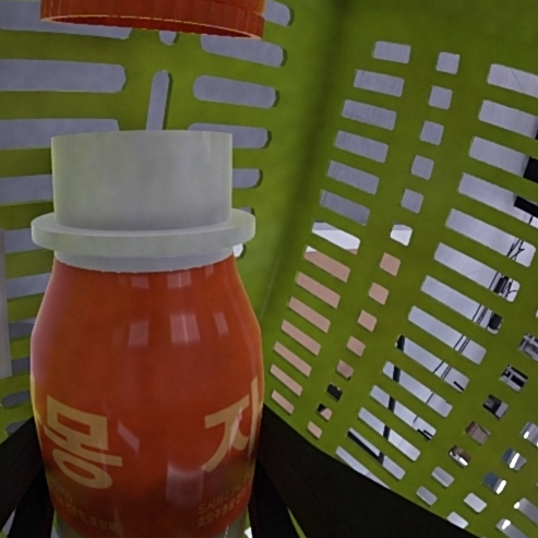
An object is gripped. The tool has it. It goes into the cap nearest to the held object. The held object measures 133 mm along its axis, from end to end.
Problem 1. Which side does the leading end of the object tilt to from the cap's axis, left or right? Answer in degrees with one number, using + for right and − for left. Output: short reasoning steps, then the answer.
Leading end at (141, 135)
50 mm back along its center line: (147, 373)
If it were straight, that would be at (125, 343)
The difference has a component of 21.8 px right
At about 4.35 px/mm, that's 21.8 / 4.35 = 5.0 mm
Its back end leans asin(5.0 / 50) = 6° that way, so its leading end points left
Answer: -6
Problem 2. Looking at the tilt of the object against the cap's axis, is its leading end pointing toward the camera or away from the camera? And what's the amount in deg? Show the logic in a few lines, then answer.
Leading end at (141, 135)
50 mm back along its center line: (147, 373)
If it were straight, that would be at (125, 343)
The difference has a component of 34.5 px toward the camera
At about 2.84 px/mm, that's 34.5 / 2.84 = 12.1 mm
Its back end leans asin(12.1 / 50) = 14° that way, so its leading end points away from the camera
Answer: away, 14°
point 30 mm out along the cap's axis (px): (137, 180)
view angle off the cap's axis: 87°
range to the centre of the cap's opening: 8.1 cm
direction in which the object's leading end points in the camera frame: [-0.01, -0.96, -0.27]
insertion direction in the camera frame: [0.09, -0.87, -0.49]
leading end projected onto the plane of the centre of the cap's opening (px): (151, 25)
